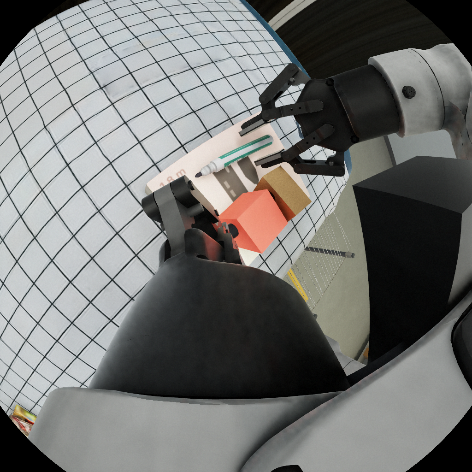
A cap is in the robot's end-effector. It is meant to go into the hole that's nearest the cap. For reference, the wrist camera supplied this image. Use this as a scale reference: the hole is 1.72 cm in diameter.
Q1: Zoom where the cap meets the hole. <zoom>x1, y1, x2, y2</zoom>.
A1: <zoom>200, 170, 300, 270</zoom>
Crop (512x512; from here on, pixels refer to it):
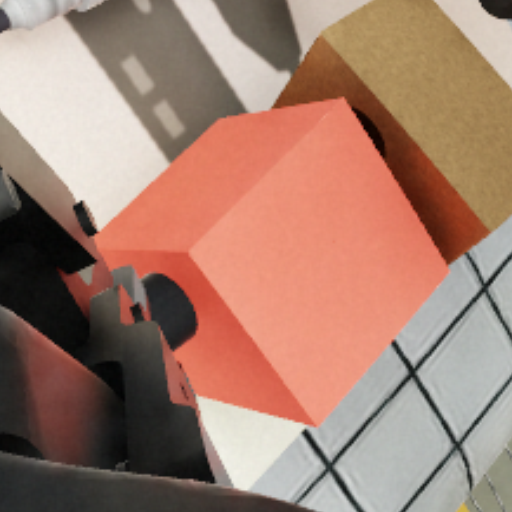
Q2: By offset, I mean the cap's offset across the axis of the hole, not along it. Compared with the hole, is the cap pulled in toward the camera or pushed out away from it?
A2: Pulled in
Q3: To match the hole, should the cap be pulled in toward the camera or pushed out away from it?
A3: Pushed out
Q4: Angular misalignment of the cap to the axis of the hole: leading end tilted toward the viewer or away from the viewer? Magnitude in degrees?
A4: Away, 9 degrees
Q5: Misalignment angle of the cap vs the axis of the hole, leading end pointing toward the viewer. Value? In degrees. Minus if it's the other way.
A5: -9
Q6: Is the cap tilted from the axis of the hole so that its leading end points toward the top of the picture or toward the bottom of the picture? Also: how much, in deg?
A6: Down, 1 degree
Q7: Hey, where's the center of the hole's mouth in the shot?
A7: (357, 138)
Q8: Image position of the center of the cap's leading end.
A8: (170, 305)
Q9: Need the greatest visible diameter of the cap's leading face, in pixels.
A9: 78 px
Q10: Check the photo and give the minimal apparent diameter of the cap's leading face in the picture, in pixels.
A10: 40 px
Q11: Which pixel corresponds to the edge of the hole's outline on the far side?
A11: (340, 151)
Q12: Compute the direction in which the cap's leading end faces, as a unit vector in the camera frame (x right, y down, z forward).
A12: [0.69, -0.52, 0.51]
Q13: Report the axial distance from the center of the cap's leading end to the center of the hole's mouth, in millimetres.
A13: 62.2 mm
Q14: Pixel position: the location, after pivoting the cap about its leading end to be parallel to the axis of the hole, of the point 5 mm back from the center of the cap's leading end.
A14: (151, 319)
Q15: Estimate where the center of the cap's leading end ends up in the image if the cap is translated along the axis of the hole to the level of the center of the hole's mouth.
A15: (374, 155)
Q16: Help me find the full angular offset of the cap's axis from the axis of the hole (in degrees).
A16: 9 degrees
